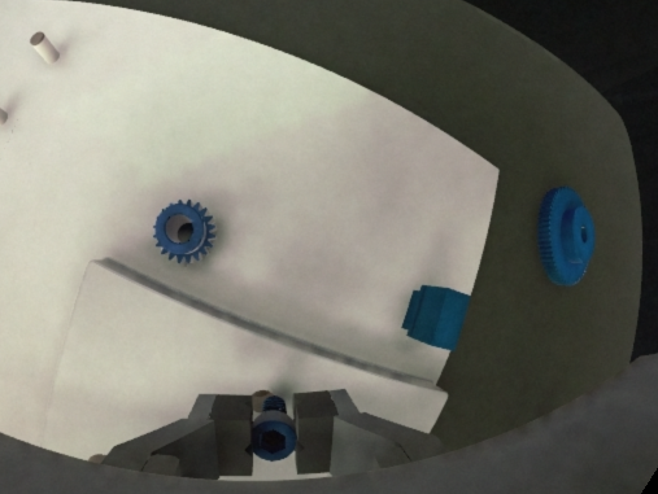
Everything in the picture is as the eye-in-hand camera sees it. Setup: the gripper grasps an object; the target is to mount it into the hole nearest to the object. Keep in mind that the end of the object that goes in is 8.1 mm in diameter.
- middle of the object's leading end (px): (274, 405)
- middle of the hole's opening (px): (262, 401)
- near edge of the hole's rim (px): (260, 390)
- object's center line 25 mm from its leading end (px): (273, 436)
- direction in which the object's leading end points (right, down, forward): [0.06, 0.18, 0.98]
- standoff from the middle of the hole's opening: 3 mm
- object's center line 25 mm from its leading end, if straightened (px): (284, 443)
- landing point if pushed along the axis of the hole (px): (273, 401)
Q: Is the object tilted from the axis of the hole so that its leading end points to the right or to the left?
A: right
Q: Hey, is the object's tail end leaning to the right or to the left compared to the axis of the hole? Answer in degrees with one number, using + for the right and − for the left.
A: -6
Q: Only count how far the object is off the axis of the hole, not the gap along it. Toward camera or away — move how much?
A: 1 mm toward the camera.
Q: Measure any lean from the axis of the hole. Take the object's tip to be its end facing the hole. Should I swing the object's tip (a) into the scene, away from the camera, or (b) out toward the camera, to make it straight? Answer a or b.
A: b
